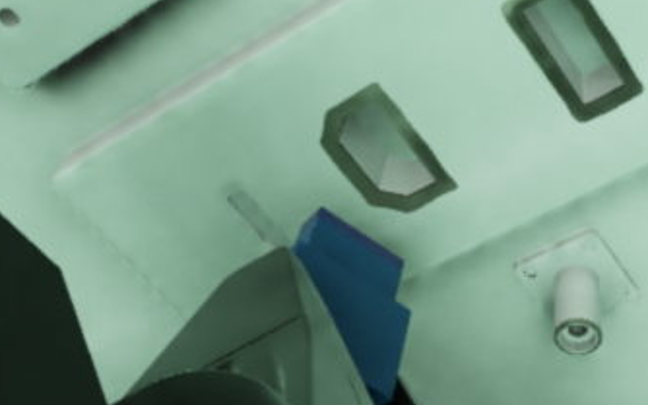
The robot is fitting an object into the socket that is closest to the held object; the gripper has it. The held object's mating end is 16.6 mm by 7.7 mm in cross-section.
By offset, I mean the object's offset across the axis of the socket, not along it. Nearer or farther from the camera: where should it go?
nearer
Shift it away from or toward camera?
Toward
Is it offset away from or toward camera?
Away
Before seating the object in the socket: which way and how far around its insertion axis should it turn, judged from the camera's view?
clockwise 18°
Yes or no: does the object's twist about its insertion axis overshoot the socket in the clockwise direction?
No
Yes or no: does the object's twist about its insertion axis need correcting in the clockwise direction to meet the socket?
Yes
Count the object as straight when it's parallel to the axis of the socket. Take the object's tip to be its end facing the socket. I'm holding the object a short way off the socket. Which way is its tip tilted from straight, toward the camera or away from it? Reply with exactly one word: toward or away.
toward
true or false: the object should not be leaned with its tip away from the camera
false
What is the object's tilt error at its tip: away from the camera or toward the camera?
The tip is off by 7° toward the camera.
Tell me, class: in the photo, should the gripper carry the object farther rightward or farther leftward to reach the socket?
It should carry it farther rightward.
